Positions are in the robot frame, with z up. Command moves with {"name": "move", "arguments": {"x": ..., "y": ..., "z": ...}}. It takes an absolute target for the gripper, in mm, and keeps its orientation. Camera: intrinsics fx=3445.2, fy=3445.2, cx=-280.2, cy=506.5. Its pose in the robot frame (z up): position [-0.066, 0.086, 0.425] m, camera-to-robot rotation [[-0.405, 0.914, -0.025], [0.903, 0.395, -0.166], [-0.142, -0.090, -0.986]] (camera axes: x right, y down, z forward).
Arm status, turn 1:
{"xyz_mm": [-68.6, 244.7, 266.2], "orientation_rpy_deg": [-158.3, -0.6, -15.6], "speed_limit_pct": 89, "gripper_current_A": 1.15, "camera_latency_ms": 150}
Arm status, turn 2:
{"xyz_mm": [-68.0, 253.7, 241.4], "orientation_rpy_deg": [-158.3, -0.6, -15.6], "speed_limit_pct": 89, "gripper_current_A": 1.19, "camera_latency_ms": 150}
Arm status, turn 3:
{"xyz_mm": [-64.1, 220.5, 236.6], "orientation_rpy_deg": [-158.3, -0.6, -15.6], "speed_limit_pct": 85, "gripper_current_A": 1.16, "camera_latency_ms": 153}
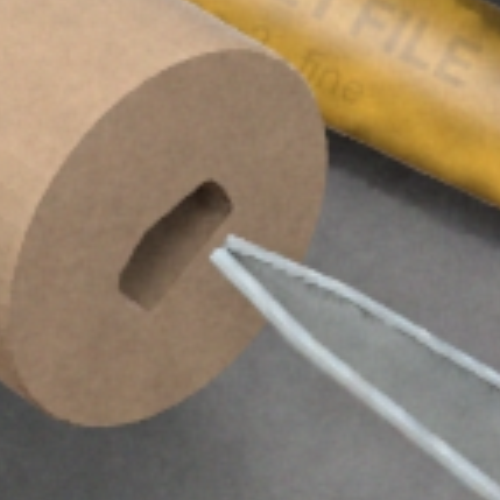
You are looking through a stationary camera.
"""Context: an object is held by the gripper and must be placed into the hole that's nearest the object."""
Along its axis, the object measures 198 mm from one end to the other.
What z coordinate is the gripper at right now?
236.6
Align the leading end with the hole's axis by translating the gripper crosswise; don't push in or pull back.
{"name": "move", "arguments": {"x": -62.5, "y": 223.2, "z": 231.8}}
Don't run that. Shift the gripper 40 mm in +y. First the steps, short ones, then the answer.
Now at [-64.1, 220.5, 236.6]
Move by [0.0, 40.0, 0.0]
x: -64.1 + 0.0 = -64.1
y: 220.5 + 40.0 = 260.5
z: 236.6 + 0.0 = 236.6
=> {"name": "move", "arguments": {"x": -64.1, "y": 260.5, "z": 236.6}}
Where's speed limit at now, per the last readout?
85%
